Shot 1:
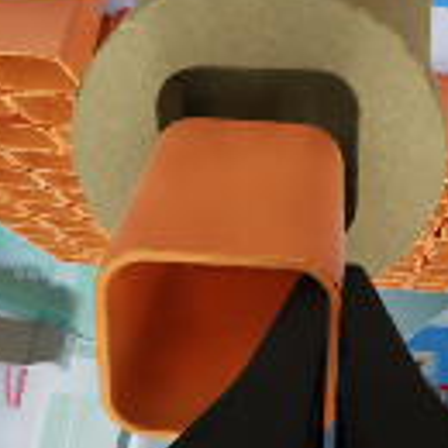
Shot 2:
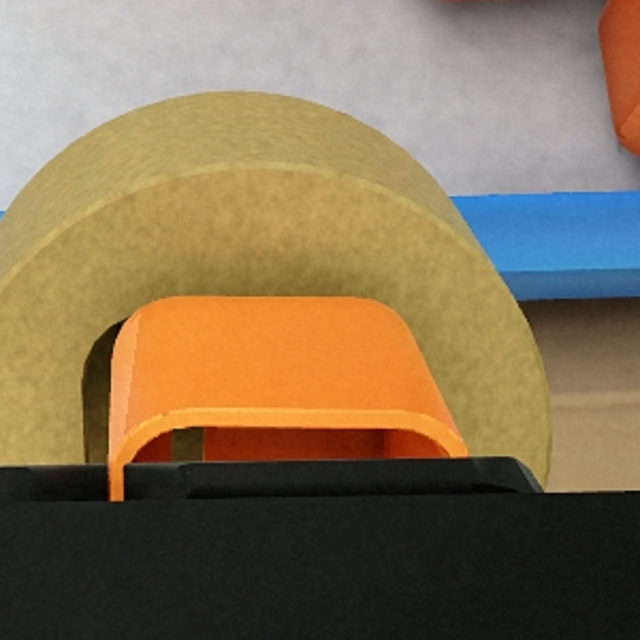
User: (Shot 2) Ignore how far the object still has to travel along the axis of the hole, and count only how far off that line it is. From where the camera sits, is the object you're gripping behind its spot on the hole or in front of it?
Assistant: In front

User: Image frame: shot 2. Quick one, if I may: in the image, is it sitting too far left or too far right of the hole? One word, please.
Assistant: right

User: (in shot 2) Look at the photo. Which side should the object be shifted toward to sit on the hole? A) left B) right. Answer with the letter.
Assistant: A

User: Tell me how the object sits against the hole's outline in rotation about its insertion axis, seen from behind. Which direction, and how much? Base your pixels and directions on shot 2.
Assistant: Clockwise, 2 degrees
